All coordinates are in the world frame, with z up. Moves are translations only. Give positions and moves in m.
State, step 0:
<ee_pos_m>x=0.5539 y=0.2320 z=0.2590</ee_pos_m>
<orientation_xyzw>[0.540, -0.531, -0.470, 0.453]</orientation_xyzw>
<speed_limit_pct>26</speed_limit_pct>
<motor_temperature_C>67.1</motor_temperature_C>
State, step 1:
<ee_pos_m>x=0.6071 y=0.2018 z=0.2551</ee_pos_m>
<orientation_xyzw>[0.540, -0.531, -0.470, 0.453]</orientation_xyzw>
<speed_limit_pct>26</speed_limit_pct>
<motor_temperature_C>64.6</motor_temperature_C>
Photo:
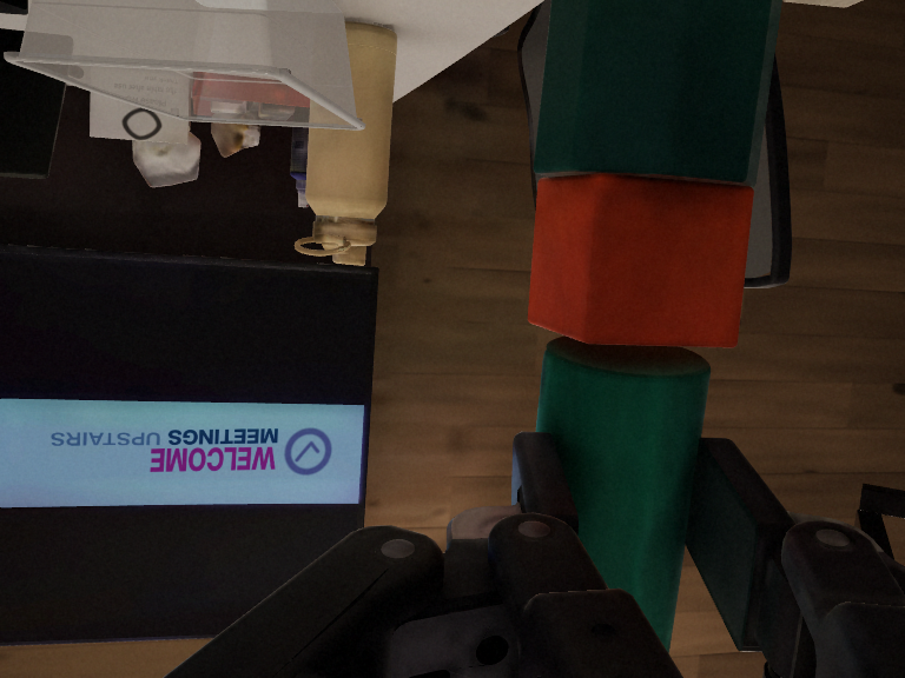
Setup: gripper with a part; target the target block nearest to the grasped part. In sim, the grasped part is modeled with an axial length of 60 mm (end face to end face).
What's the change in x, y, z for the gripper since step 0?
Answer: x=0.0532 y=-0.0302 z=-0.0039
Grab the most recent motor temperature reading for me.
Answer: 64.6 C
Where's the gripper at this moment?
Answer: x=0.6071 y=0.2018 z=0.2551
